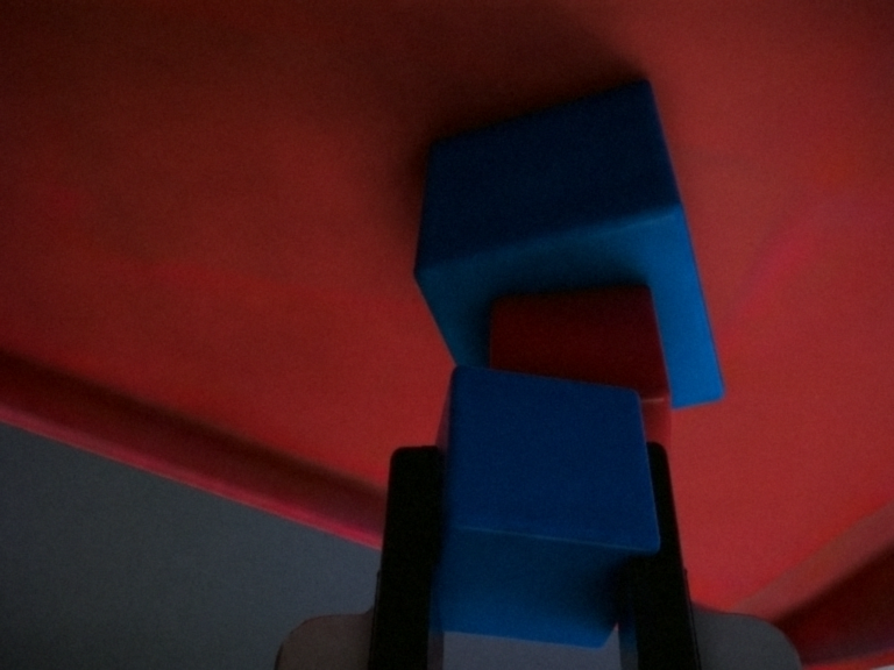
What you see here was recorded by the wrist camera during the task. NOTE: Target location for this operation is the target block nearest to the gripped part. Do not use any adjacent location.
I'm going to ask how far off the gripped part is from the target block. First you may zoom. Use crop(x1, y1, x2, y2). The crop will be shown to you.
crop(260, 200, 730, 670)
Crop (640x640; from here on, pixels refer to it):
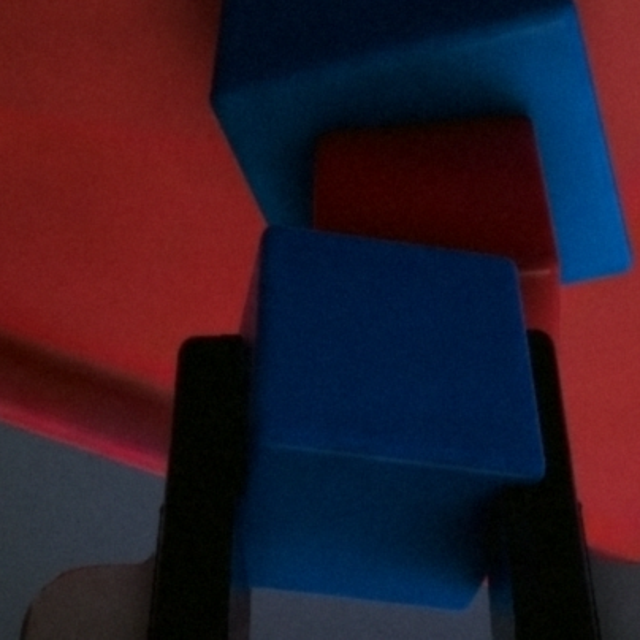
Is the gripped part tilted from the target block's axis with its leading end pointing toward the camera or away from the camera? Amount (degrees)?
Toward, 3°
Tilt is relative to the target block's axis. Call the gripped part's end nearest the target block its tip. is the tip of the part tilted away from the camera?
no
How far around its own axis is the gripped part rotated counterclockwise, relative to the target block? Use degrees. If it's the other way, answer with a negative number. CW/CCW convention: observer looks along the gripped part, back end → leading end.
-18
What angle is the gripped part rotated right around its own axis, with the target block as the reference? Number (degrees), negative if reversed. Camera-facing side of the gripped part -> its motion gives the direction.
18
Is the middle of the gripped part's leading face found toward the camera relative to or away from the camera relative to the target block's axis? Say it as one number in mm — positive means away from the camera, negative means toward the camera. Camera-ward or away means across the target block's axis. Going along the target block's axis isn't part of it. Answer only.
-9.1
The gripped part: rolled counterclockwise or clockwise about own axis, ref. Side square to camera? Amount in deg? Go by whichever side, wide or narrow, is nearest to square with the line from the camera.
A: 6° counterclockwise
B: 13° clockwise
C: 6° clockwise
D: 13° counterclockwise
B
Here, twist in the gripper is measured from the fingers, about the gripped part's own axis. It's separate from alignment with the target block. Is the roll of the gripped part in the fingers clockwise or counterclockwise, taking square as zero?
Clockwise
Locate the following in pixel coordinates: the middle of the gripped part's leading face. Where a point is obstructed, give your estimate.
(364, 317)
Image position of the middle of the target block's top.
(441, 354)
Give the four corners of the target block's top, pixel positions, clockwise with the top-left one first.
(311, 281), (562, 264), (559, 421), (337, 433)
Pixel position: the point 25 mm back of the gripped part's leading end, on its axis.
(368, 500)
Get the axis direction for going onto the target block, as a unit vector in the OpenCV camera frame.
[0.05, -0.66, 0.75]
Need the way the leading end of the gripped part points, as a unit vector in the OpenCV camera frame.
[0.04, -0.69, 0.72]
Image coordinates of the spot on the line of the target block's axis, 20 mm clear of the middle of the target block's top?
(452, 489)
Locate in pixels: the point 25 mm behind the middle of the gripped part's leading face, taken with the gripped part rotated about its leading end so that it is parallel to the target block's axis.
(368, 493)
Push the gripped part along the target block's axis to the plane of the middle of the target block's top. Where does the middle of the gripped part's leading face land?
(363, 308)
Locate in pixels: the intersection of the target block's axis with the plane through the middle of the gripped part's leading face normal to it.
(442, 364)
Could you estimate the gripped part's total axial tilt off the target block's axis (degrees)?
3°
